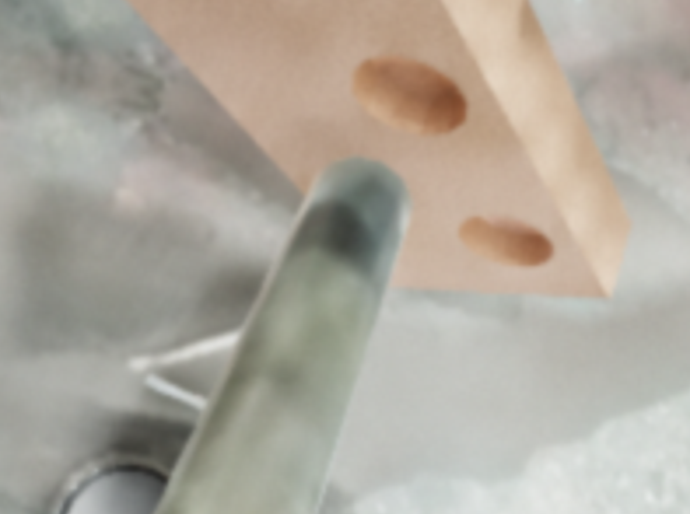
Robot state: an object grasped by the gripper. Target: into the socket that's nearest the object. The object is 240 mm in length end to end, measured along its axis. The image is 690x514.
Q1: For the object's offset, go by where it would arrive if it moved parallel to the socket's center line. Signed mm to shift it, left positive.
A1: -2.2 mm

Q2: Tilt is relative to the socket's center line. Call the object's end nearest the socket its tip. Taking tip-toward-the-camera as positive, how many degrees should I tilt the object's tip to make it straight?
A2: 27 degrees

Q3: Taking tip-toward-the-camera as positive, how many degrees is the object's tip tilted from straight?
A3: -27 degrees
